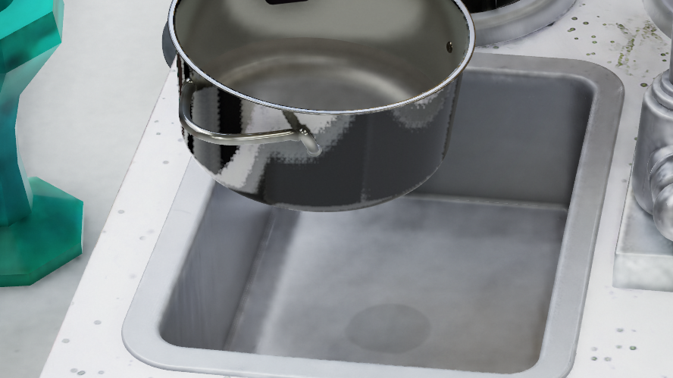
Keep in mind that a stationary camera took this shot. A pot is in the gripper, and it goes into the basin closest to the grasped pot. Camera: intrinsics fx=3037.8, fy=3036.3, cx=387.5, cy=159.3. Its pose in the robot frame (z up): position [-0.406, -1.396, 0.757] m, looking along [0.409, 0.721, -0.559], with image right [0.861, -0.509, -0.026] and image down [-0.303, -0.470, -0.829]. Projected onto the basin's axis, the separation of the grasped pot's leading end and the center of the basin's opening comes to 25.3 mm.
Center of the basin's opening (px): (387, 202)
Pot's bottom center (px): (314, 142)
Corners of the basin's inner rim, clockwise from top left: (259, 53), (599, 76), (537, 376), (148, 344)
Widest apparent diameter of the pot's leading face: 239 px
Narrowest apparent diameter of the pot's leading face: 138 px
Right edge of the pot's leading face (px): (433, 146)
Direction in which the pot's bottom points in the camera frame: [-0.07, 0.81, 0.59]
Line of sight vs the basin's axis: 55°
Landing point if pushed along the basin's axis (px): (316, 190)
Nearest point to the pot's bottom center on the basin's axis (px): (386, 153)
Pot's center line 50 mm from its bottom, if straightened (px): (309, 44)
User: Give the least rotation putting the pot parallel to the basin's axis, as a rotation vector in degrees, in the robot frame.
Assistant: [-4, -4, 0]
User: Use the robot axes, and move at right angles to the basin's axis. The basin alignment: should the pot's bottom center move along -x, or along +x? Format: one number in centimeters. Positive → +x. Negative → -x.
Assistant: 2.15
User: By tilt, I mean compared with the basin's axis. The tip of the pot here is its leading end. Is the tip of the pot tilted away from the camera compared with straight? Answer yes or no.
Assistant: yes
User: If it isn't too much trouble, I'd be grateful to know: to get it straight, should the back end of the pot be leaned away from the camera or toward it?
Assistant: Away
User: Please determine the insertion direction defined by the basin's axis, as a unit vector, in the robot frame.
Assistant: [0.00, 0.00, -1.00]
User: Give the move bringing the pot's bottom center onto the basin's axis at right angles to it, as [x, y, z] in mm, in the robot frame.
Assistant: [21.5, -24.9, 0.0]
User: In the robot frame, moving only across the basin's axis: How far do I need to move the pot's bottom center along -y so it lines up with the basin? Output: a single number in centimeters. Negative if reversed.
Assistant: 2.49
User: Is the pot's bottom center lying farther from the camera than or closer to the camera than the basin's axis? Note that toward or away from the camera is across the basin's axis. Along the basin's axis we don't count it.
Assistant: Farther
